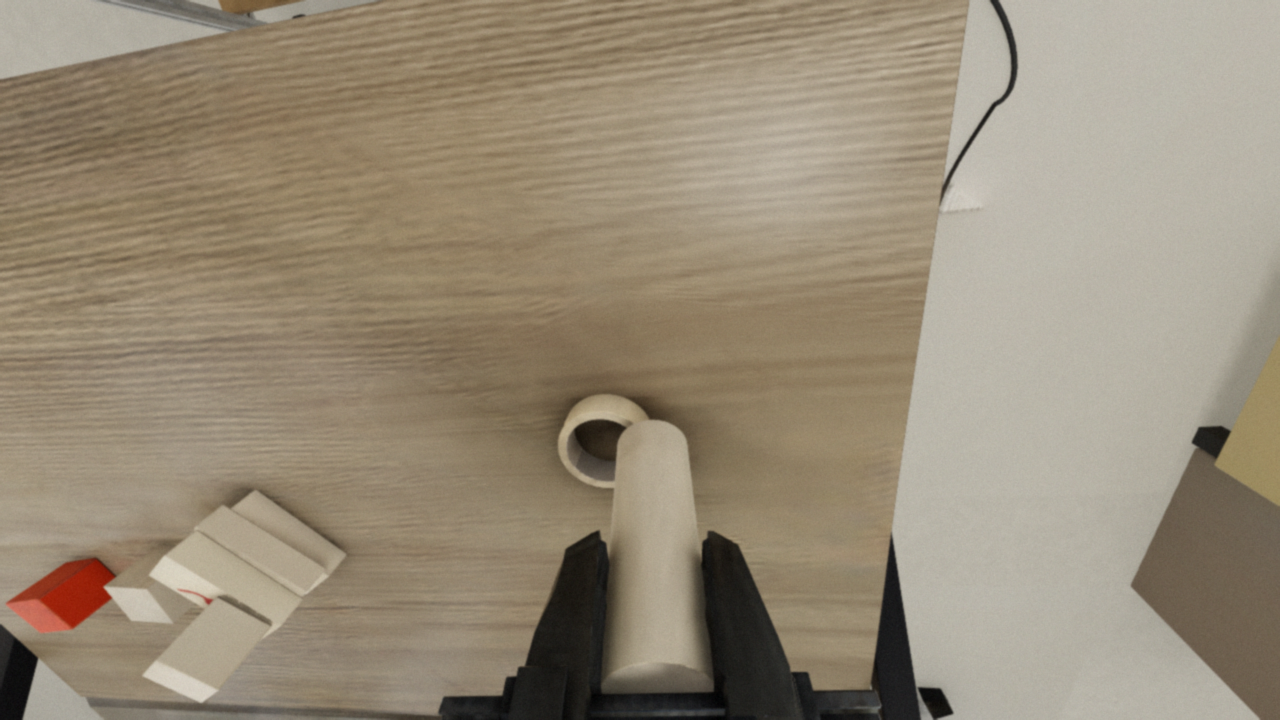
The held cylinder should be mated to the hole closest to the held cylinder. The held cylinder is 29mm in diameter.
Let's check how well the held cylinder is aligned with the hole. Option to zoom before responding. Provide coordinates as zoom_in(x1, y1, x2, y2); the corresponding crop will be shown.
zoom_in(450, 270, 900, 720)
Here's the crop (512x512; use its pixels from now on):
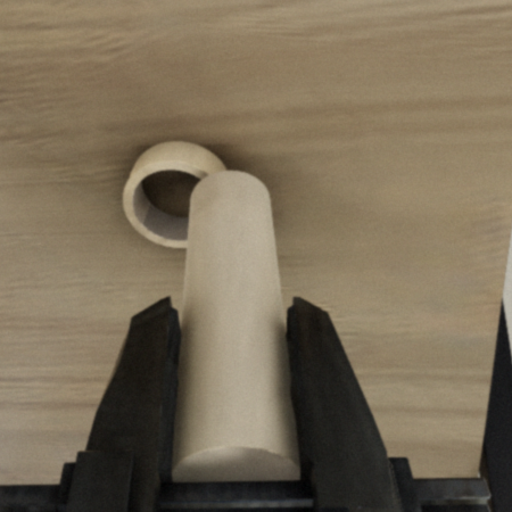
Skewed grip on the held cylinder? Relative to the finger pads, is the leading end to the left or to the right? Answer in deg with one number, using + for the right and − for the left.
0
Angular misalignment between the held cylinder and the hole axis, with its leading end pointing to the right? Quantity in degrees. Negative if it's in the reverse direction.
-6
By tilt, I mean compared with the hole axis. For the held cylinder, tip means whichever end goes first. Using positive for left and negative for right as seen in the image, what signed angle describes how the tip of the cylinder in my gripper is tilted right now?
6°
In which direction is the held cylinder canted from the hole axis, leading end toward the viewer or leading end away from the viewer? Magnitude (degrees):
Toward, 4°
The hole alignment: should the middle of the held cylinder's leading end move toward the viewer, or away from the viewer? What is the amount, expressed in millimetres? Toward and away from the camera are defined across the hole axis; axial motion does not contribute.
Away, 10 mm
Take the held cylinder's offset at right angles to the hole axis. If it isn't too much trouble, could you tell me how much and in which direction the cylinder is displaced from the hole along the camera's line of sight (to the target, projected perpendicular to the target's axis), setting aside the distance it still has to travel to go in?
10 mm toward the camera
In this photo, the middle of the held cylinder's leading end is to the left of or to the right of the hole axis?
Right
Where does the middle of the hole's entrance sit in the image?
x=174, y=206
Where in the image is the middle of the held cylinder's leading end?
x=230, y=201
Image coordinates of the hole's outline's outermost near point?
x=181, y=171
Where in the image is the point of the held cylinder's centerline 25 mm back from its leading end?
x=231, y=253
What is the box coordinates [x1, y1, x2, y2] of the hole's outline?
[132, 170, 216, 240]
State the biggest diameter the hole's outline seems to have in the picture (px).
87 px
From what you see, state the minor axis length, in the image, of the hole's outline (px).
69 px
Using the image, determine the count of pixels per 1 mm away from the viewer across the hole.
2.1
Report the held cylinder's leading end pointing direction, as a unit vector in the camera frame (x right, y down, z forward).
[0.01, -0.51, 0.86]
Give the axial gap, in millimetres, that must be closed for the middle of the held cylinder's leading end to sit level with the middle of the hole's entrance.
3 mm
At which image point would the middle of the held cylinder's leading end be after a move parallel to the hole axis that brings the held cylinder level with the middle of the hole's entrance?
x=230, y=197
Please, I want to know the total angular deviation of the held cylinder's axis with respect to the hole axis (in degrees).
7°
